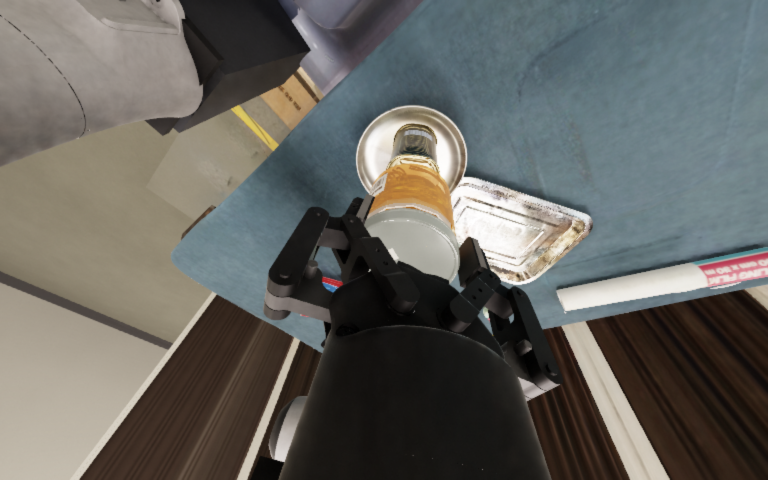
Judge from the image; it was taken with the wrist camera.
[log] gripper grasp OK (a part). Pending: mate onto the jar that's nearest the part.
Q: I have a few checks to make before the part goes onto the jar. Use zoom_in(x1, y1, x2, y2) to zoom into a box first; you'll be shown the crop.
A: zoom_in(320, 170, 490, 340)
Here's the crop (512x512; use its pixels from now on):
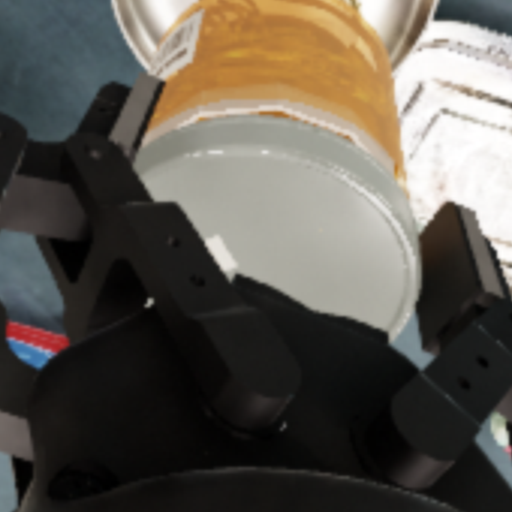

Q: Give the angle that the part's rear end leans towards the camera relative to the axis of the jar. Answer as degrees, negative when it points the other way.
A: 3.7

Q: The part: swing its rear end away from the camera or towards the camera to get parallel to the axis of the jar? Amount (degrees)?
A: 3.7° away

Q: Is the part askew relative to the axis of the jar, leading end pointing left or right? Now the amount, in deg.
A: 1.0° right

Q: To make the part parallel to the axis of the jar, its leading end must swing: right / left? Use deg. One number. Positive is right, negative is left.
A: -1.0

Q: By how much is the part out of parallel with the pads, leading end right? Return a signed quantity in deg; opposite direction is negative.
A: -0.7
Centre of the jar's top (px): [258, 220]
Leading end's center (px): [254, 250]
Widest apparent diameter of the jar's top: 275 px
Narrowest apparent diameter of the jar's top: 201 px
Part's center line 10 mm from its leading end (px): [251, 275]
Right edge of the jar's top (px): [397, 231]
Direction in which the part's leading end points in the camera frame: [0.14, -0.62, 0.77]
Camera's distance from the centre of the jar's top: 20.7 cm
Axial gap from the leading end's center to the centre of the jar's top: 12 mm
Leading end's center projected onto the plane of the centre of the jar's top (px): [256, 220]
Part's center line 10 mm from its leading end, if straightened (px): [252, 277]
